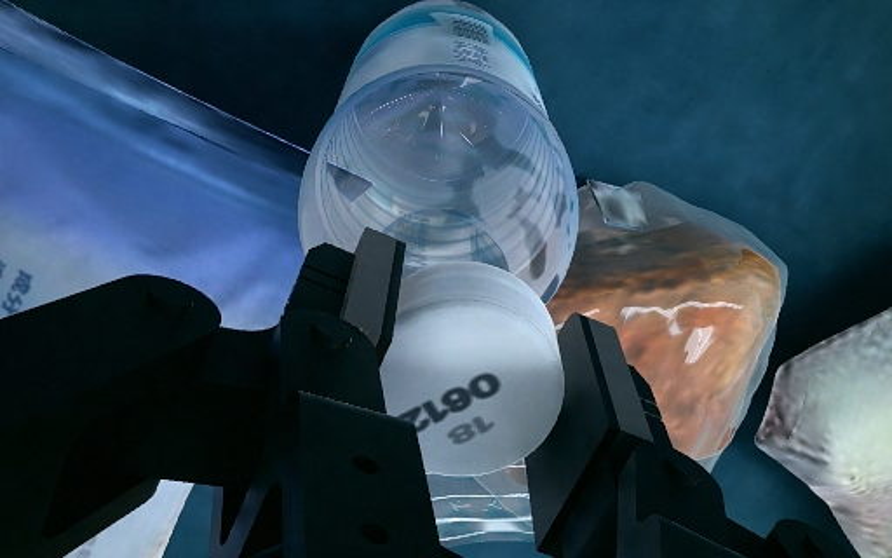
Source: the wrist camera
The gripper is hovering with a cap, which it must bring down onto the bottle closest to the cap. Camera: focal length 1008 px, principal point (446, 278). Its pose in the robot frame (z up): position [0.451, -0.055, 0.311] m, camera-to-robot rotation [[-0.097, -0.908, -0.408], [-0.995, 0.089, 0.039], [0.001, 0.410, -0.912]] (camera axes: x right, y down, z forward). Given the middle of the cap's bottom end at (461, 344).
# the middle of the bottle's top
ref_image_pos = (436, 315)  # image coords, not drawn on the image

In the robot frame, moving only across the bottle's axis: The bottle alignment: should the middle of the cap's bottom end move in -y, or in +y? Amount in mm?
+y, 3.7 mm
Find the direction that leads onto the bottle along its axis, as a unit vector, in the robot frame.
[0.00, 0.00, -1.00]
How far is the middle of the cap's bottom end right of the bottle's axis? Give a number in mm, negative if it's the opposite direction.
4.0
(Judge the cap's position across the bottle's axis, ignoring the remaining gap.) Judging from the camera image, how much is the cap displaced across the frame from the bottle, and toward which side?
4.0 mm toward the right
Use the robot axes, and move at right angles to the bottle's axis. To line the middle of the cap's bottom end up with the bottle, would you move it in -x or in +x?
+x
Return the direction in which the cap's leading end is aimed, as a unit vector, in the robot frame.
[0.00, -0.01, -1.00]
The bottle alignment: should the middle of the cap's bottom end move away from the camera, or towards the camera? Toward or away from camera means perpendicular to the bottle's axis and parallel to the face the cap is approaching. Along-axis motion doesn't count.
towards
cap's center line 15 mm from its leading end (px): (461, 391)
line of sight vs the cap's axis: 28°
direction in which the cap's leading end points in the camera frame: [0.01, -0.41, 0.91]
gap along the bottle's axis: 4.6 mm
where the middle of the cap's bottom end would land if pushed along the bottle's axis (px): (460, 331)
